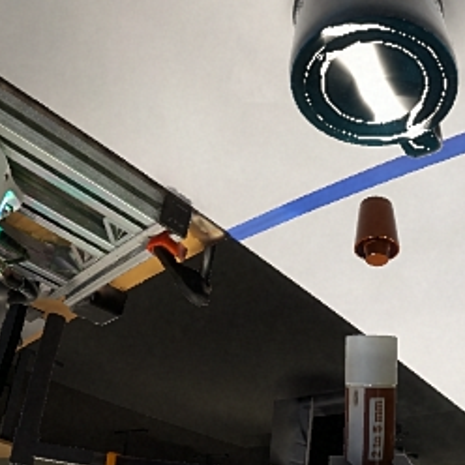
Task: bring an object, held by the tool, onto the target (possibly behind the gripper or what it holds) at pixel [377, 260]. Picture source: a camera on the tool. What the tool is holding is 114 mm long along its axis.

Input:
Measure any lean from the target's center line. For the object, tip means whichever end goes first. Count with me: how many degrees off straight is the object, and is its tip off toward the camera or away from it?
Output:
21 degrees, toward the camera.

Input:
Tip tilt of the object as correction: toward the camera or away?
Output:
As correction, the tip should be tilted 21° away from the camera.

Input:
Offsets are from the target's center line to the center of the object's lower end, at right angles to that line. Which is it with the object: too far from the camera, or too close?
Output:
Too close to the camera, 9 mm.

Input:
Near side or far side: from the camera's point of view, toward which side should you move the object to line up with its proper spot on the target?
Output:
Far side

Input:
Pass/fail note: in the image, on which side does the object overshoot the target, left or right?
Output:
Left
